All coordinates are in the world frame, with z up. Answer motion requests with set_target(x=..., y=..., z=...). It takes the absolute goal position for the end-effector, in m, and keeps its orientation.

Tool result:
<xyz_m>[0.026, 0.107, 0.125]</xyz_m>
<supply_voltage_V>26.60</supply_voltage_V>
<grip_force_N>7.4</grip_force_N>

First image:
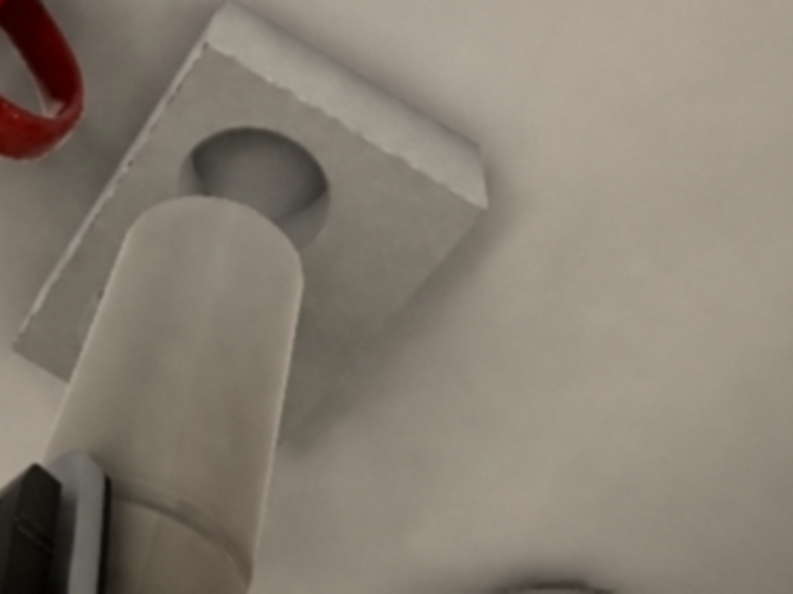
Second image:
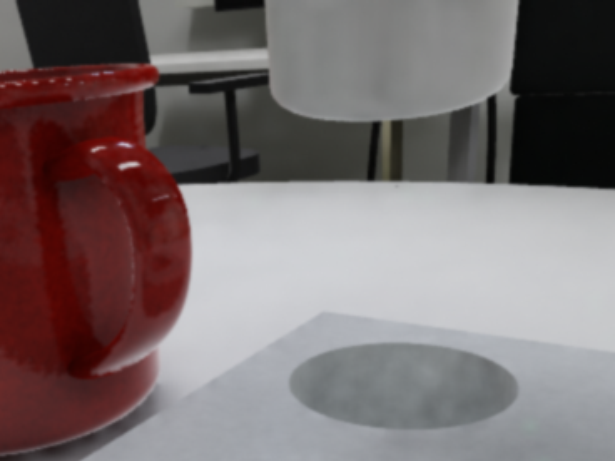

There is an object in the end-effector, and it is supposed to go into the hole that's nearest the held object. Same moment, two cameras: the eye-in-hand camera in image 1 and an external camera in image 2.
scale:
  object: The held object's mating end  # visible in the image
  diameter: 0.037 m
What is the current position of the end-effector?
[0.026, 0.107, 0.125]

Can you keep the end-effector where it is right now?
set_target(x=0.026, y=0.107, z=0.125)
